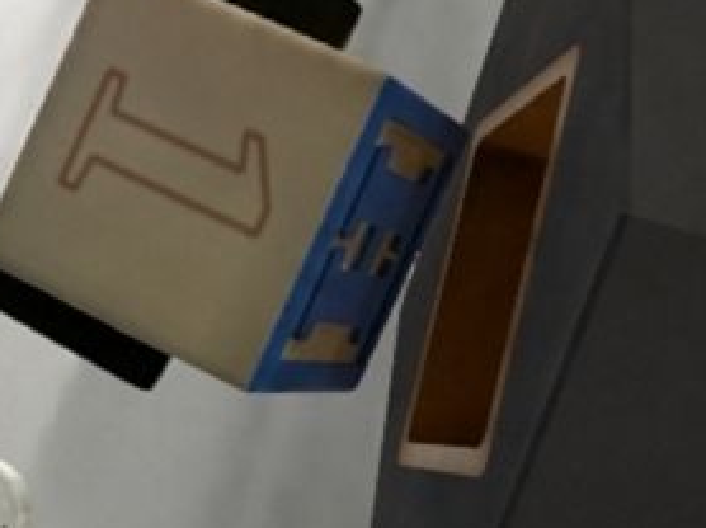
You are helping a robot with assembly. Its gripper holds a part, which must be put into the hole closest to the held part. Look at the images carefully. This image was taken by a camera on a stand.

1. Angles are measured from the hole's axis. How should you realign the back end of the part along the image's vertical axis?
Tilt it down
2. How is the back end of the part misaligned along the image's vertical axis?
Tilted up
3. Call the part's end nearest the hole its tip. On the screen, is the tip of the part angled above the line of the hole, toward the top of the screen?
No
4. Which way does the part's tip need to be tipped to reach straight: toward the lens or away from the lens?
Away from the lens, by 26°.
